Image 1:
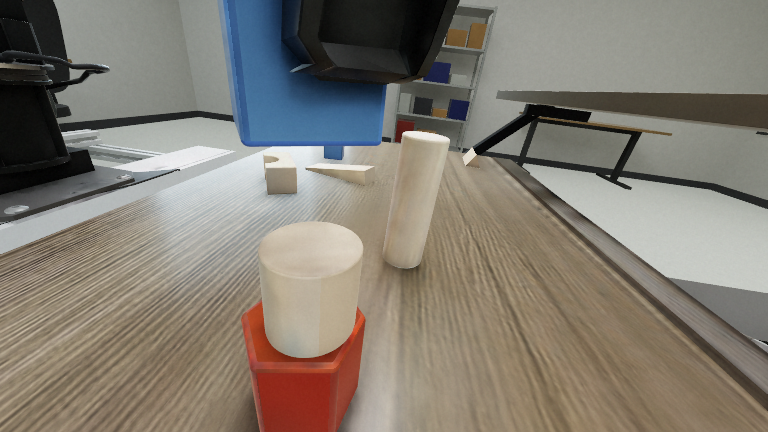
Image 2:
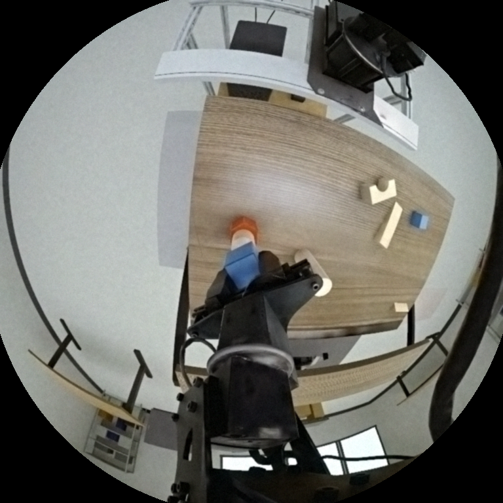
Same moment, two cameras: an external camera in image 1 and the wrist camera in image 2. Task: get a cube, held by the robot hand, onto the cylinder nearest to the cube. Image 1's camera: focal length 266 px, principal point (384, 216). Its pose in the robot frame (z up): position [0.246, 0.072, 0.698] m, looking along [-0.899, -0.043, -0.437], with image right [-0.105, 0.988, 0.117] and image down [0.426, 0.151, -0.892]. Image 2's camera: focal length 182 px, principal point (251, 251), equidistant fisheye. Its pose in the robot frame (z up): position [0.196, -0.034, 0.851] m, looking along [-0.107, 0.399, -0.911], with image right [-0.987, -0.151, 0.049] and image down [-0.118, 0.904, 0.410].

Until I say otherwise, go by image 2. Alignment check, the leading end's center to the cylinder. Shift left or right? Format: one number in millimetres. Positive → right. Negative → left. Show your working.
Leading end at (245, 258), cylinder at (243, 248)
Gap along the axis ≈ 30.3 mm
Pushed straight on, it lands at (244, 246)
Its miss has a component of 1.4 px right
Scale that way ≈ 0.86 px/mm
Offset = 1.4 / 0.86 = 1.6 mm
=> -1.6
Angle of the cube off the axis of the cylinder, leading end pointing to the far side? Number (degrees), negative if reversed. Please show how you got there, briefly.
Leading end at (245, 258)
20 mm back along its center line: (245, 267)
If it were straight, that would be at (245, 267)
The difference has a component of 0.3 px to the near side
At about 0.95 px/mm, that's 0.3 / 0.95 = 0.3 mm
Its back end leans asin(0.3 / 20) = 1° that way, so its leading end points to the far side
=> 1
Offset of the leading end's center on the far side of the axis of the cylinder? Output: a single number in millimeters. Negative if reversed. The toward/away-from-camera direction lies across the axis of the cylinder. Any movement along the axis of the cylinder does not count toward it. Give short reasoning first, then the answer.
Image 2: leading end at (245, 258), cylinder at (243, 248)
Image 1: leading end at (302, 133), cylinder at (313, 244)
Let g be the gap along the axis, d the offset away from image 2's camera, and s the offset to the right in image 2
s ≈ 1.6 mm
In image 2 it looks 9.5 mm out along the axis: 0.4 g + 0.92 d - 0.01 s = 9.5
In image 1 it looks 26.6 mm out along the axis: 0.84 g - 0.09 d + 0.53 s = 26.6
Solving: g = 30.4 mm, d = -2.9 mm
=> -2.9
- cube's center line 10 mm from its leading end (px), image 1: (301, 87)
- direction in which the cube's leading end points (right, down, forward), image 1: [-0.10, 0.89, 0.44]
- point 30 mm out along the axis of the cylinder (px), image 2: (243, 260)
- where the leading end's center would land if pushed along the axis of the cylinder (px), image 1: (304, 240)
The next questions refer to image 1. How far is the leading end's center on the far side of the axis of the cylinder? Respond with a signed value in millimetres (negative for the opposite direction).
2.1
